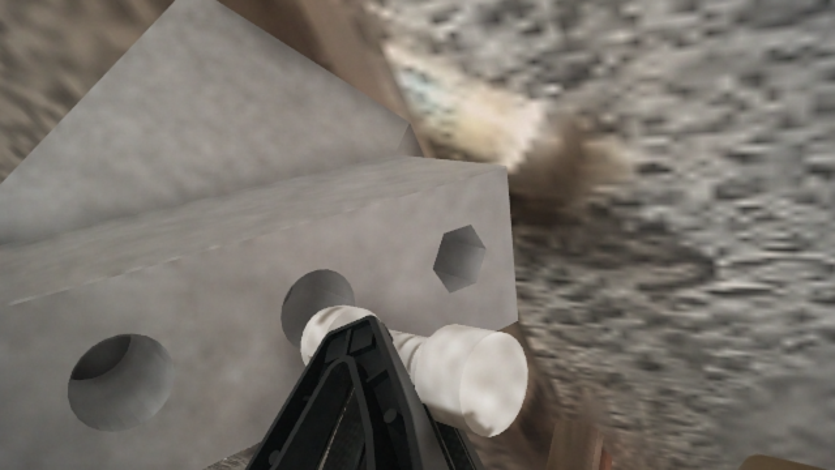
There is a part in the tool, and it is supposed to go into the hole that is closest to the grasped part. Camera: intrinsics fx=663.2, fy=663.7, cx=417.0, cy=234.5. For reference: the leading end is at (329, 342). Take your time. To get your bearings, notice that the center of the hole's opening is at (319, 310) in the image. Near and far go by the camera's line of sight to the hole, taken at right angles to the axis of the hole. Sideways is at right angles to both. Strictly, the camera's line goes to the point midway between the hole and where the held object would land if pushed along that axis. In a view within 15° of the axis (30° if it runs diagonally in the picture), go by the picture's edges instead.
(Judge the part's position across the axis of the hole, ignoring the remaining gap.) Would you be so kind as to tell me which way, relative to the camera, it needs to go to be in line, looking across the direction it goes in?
Toward the camera
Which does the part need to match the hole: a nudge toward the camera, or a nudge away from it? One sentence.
It needs a nudge toward the camera.
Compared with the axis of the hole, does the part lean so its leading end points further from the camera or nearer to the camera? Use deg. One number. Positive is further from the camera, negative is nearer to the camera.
-1
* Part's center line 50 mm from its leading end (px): (487, 382)
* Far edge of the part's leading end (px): (354, 354)
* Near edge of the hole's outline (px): (286, 293)
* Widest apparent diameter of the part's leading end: 72 px
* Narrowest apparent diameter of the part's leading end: 57 px
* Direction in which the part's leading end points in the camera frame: [-0.68, -0.03, 0.73]
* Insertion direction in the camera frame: [-0.61, -0.15, 0.77]
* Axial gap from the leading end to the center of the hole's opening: 2.8 mm
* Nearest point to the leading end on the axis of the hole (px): (325, 313)
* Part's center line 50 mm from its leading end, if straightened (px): (470, 418)
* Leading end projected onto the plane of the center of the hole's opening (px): (323, 338)
